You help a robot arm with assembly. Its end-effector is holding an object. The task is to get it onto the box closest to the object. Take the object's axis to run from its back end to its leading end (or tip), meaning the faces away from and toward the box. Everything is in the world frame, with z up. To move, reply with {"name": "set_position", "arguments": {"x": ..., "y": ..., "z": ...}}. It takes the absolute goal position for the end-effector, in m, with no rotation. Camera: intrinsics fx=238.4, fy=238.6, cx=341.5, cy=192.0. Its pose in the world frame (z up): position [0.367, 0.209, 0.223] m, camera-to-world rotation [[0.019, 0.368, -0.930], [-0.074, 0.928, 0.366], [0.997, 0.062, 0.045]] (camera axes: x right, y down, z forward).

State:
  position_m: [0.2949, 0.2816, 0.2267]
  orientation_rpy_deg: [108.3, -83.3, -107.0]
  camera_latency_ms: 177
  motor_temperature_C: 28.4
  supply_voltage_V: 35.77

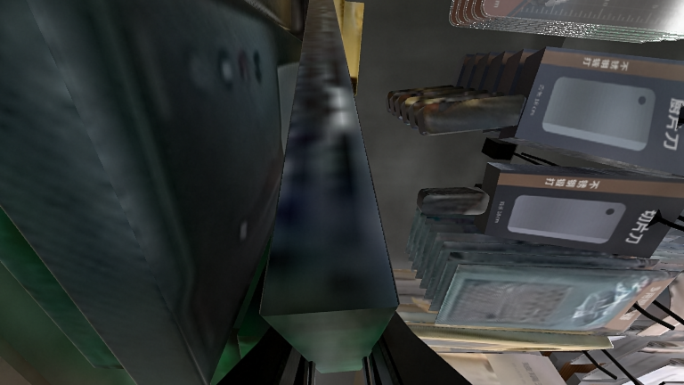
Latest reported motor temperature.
28.4 C
